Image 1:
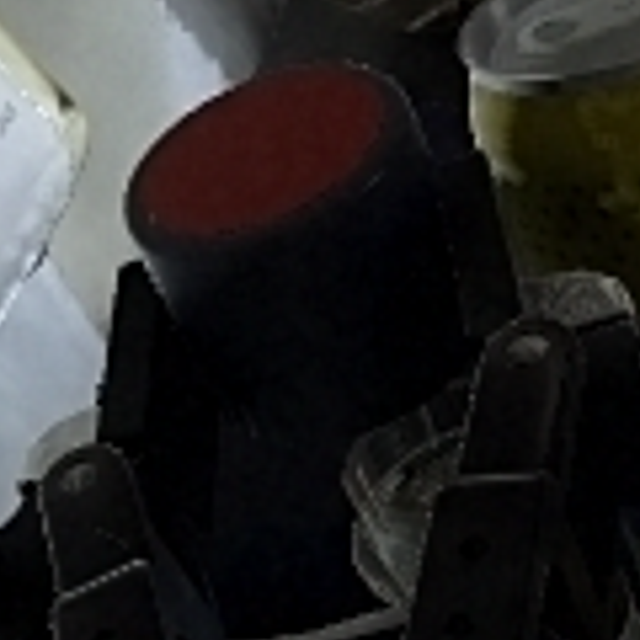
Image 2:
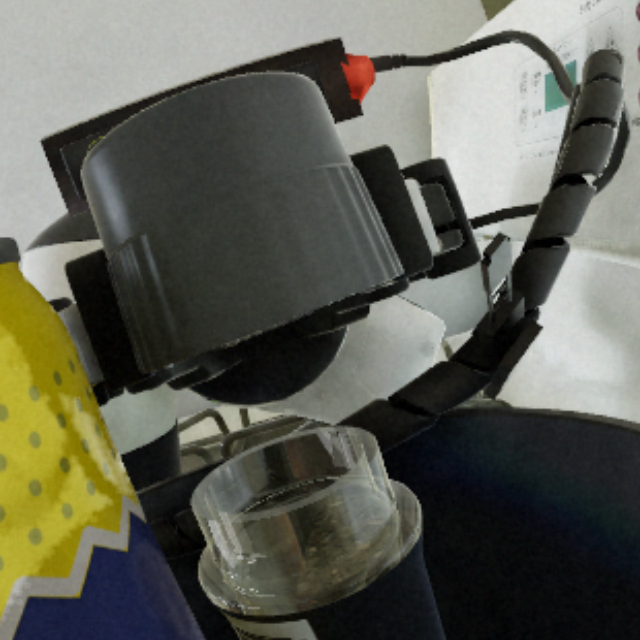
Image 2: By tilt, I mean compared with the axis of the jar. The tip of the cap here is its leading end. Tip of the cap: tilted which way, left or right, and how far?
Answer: 2.5° to the right
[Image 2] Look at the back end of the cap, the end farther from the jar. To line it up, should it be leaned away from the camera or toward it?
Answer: Toward it
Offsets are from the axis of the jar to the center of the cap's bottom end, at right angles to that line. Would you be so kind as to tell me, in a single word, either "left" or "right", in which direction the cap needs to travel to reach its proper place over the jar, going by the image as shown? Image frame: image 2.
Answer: left
